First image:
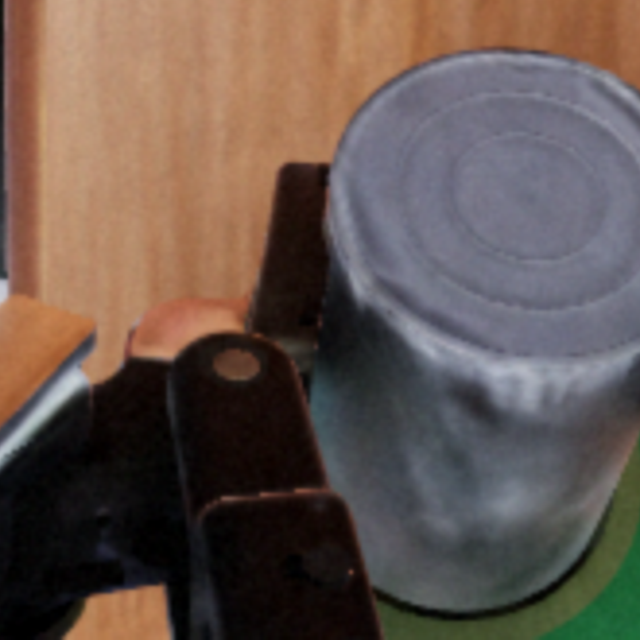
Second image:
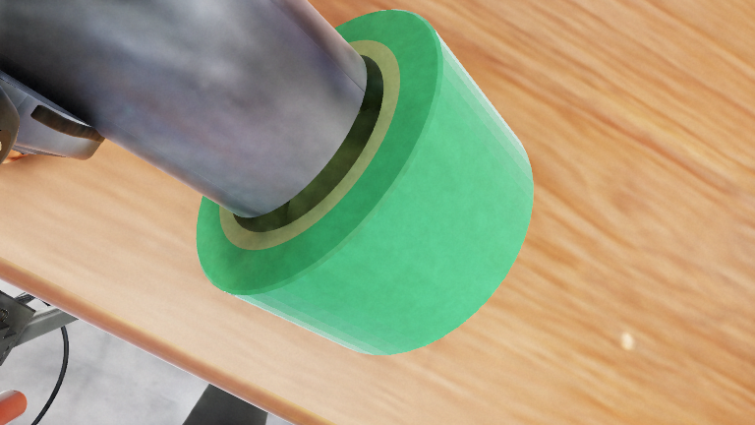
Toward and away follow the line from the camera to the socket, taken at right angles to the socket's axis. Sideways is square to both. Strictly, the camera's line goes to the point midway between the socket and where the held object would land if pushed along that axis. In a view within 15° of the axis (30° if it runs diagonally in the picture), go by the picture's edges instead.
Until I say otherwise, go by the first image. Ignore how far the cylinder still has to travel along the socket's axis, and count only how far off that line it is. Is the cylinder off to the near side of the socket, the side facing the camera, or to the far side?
near
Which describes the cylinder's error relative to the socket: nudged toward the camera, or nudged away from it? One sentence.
It's nudged toward the camera.
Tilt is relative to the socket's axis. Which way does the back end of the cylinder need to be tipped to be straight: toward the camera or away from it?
The back end needs to be tipped toward the camera.
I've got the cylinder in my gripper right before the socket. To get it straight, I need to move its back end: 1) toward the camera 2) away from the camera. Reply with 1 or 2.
1
